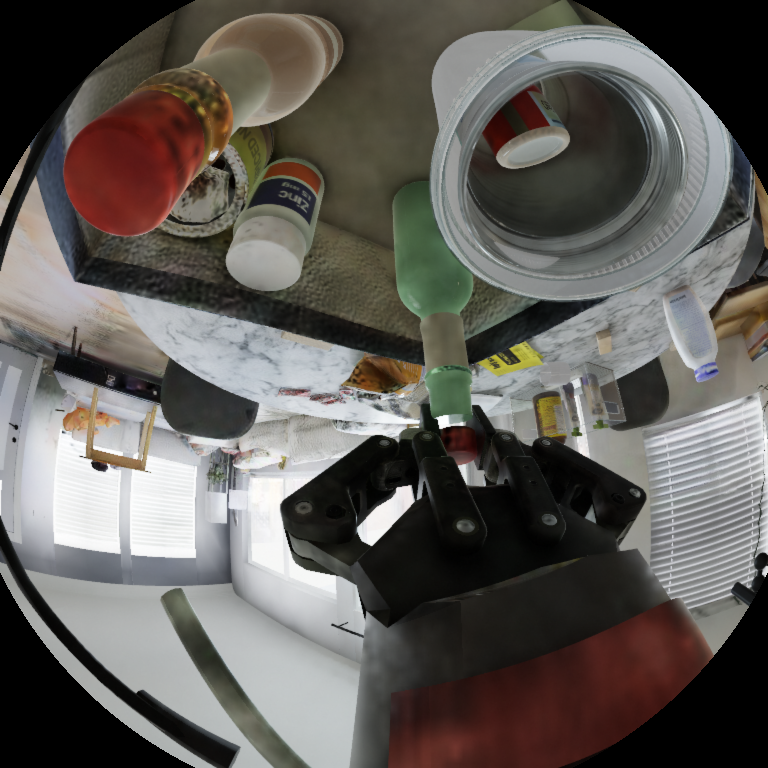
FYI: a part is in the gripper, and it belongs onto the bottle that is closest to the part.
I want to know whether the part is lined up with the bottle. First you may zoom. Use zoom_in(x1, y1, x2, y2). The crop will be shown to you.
zoom_in(420, 380, 520, 480)
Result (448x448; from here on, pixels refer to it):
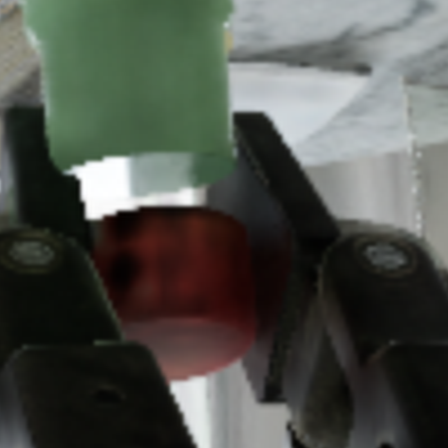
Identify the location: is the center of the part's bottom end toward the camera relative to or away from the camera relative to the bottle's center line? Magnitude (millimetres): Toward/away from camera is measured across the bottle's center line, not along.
Can't tell exactly from this view: probably between 2.0 mm toward and 8.0 mm away. A closer look or another angle would help.
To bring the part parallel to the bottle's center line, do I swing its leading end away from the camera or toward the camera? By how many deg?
toward, 16.0°
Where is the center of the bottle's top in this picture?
(144, 177)
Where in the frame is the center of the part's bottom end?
(149, 250)
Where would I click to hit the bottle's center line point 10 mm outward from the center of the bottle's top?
(150, 262)
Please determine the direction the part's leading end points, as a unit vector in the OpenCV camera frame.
[0.03, -0.80, 0.59]
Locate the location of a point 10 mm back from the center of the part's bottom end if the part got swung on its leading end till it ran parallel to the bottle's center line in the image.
(155, 333)
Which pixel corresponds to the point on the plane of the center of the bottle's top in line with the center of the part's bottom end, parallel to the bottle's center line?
(144, 189)
